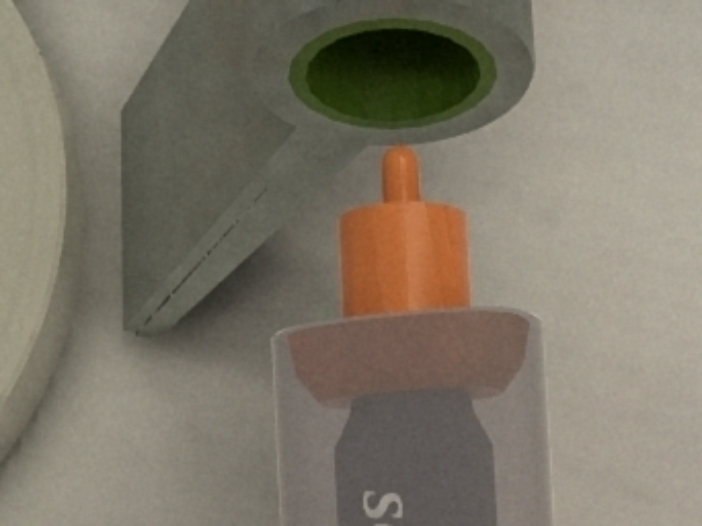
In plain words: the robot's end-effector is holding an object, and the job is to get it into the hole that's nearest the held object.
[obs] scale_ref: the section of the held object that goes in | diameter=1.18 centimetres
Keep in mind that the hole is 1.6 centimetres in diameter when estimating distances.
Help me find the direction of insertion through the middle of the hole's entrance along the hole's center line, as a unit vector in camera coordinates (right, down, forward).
[-0.06, -0.98, 0.21]
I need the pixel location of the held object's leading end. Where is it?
(399, 146)
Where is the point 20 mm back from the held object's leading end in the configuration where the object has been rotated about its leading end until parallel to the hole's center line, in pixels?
(409, 352)
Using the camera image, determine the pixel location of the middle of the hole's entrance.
(393, 77)
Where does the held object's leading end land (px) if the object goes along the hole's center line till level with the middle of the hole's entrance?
(395, 79)
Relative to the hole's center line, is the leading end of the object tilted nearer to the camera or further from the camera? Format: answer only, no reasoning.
Nearer
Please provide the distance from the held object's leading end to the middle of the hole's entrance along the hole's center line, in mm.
6.8
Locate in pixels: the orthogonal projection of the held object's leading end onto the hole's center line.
(396, 144)
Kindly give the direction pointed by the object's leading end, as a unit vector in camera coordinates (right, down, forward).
[-0.05, -1.00, 0.03]
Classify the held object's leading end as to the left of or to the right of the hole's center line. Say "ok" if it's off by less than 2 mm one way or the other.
ok
